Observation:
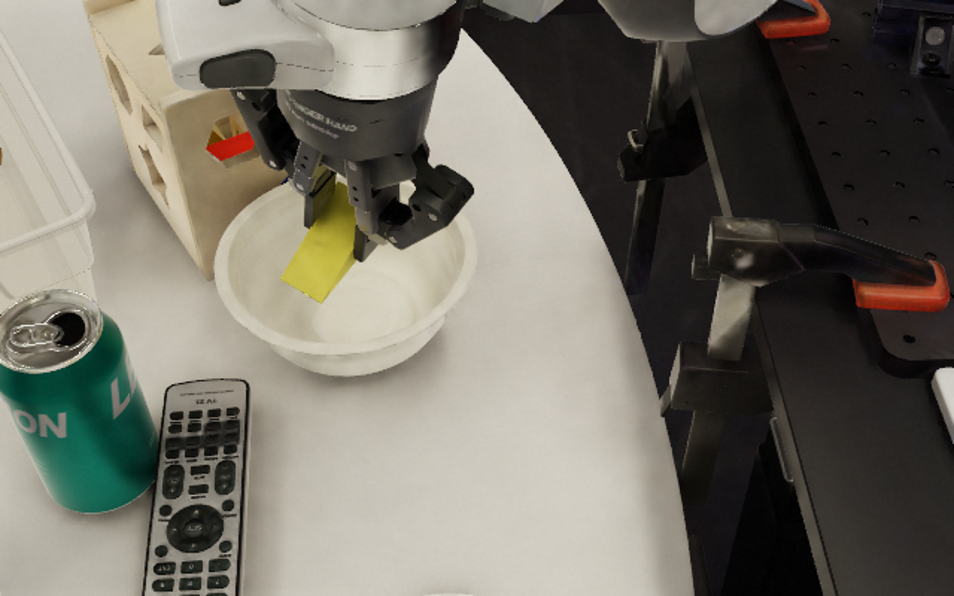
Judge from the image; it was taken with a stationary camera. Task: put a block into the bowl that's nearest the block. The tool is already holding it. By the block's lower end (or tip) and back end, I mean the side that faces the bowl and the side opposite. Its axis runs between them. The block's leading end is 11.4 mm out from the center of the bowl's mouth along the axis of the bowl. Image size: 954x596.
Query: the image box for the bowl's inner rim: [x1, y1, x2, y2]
[229, 177, 463, 342]

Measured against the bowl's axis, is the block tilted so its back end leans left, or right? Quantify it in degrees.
left, 3°

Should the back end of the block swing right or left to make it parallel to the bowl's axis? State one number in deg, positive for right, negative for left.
+3

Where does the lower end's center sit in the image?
(332, 253)

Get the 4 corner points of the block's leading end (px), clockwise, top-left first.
(343, 204), (383, 227), (321, 304), (280, 279)

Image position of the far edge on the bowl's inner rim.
(335, 178)

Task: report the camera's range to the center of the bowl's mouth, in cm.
70.7 cm

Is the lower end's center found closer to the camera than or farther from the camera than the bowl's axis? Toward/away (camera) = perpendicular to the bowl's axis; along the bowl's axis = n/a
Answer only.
closer

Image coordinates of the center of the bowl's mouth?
(347, 254)

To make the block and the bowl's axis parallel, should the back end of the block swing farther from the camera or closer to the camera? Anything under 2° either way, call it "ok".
farther

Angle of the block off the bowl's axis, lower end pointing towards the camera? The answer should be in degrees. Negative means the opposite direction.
-15

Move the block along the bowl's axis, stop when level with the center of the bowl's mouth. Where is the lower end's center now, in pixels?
(334, 267)

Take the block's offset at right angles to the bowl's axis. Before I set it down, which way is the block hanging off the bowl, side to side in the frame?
Left

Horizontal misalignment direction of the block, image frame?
left

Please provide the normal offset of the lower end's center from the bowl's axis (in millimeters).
12.4 mm
